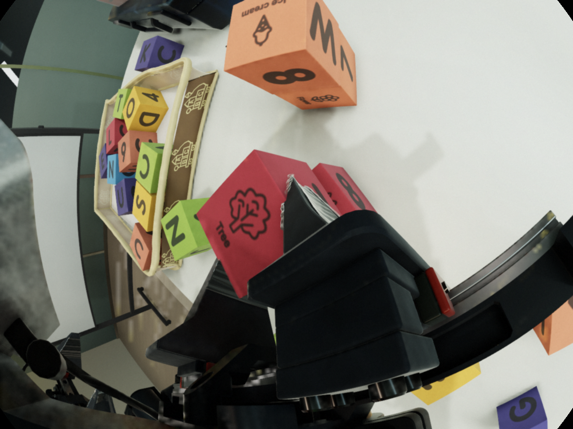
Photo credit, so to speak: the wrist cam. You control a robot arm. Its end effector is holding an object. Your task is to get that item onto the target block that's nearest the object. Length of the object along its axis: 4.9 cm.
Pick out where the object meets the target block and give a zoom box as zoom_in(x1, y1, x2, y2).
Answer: zoom_in(240, 130, 420, 310)
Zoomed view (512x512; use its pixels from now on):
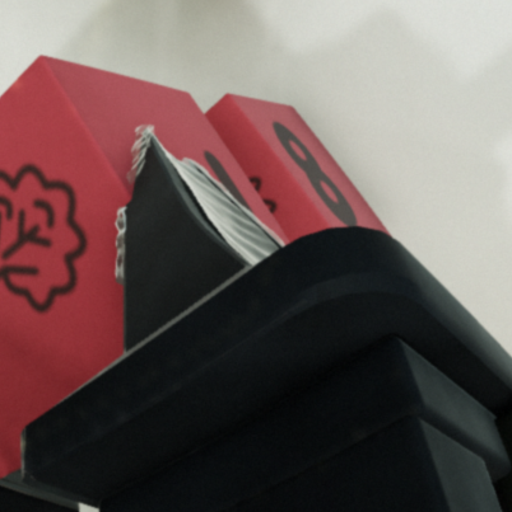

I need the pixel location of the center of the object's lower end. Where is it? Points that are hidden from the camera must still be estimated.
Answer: (165, 254)

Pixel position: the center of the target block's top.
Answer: (212, 250)

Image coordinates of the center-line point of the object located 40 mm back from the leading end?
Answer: (49, 276)

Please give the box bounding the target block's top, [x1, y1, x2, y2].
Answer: [80, 90, 369, 396]

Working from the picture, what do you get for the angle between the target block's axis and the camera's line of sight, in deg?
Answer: 24.7°

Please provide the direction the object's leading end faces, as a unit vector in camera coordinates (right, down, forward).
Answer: [0.51, -0.07, 0.85]

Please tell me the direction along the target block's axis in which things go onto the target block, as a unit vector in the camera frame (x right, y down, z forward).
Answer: [0.50, -0.12, 0.86]

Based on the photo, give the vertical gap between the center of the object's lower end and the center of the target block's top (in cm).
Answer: 0.95 cm

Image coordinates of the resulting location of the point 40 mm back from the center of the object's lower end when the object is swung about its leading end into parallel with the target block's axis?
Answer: (53, 289)

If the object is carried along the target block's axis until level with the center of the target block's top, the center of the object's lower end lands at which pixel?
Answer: (185, 248)

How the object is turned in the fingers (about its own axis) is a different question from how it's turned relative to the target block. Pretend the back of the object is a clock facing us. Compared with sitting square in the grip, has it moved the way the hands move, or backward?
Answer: It has moved the way the hands move, 1.9°.

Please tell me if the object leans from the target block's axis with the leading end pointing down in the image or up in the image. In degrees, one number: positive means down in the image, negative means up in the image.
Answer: +3.2

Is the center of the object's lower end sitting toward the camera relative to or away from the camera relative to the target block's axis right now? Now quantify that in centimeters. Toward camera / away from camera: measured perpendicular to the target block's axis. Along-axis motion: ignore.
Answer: Away, 0.64 cm

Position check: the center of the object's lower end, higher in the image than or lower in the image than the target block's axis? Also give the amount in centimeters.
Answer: Higher, 0.23 cm

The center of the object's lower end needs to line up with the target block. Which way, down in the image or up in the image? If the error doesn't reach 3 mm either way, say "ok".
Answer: ok

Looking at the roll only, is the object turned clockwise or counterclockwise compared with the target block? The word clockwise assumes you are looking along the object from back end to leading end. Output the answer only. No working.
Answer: Clockwise

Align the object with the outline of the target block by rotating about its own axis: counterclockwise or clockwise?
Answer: Counterclockwise
